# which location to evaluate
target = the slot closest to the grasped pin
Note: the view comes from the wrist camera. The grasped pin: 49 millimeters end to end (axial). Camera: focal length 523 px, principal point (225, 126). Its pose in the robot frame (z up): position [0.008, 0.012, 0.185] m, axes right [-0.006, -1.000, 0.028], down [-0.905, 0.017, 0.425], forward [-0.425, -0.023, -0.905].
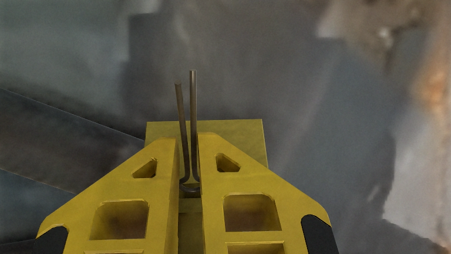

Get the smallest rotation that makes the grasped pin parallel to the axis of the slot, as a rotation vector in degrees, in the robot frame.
[0, 9, 0]
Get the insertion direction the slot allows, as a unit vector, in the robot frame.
[-0.95, 0.00, -0.31]
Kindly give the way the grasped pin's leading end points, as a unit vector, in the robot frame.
[-0.89, 0.01, -0.47]
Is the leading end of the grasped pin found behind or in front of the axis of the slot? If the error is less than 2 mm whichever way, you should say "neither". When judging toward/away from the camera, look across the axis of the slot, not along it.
In front
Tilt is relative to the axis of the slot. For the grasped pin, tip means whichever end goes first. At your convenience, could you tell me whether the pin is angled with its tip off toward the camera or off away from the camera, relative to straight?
Away
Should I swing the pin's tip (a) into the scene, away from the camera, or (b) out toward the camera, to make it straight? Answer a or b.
b
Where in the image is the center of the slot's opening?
(197, 190)
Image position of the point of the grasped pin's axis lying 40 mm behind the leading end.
(186, 101)
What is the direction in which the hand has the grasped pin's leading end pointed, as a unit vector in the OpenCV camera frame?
[-0.02, 0.60, 0.80]
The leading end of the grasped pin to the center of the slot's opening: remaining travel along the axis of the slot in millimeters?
3 mm
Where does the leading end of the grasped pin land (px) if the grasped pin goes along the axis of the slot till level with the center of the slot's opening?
(192, 198)
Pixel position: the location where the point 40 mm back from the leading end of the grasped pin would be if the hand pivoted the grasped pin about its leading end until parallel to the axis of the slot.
(185, 80)
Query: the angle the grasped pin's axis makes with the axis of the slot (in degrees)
9 deg
